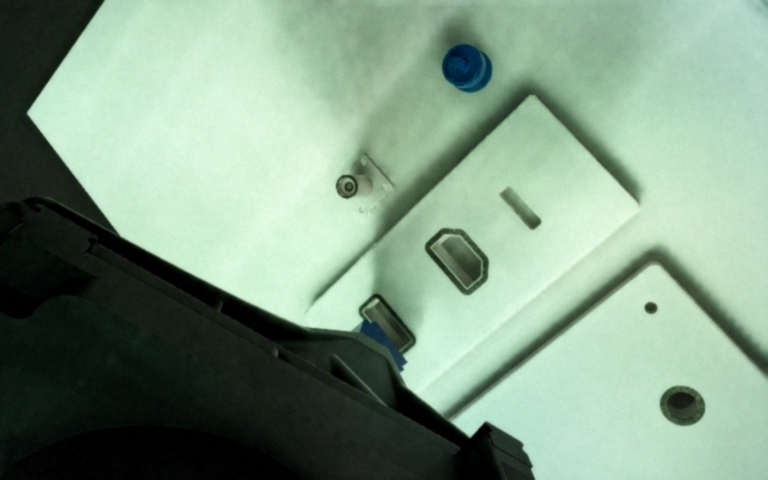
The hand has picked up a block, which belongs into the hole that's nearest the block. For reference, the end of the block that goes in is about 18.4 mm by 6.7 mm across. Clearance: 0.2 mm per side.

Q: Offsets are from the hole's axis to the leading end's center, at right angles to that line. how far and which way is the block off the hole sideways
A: 3 mm right

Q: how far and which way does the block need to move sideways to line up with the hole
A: 3 mm left

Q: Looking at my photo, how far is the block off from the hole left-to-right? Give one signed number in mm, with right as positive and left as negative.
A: +3 mm

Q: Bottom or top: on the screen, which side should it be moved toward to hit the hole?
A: top

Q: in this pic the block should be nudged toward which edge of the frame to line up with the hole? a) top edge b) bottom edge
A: a

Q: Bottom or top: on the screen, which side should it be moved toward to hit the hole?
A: top
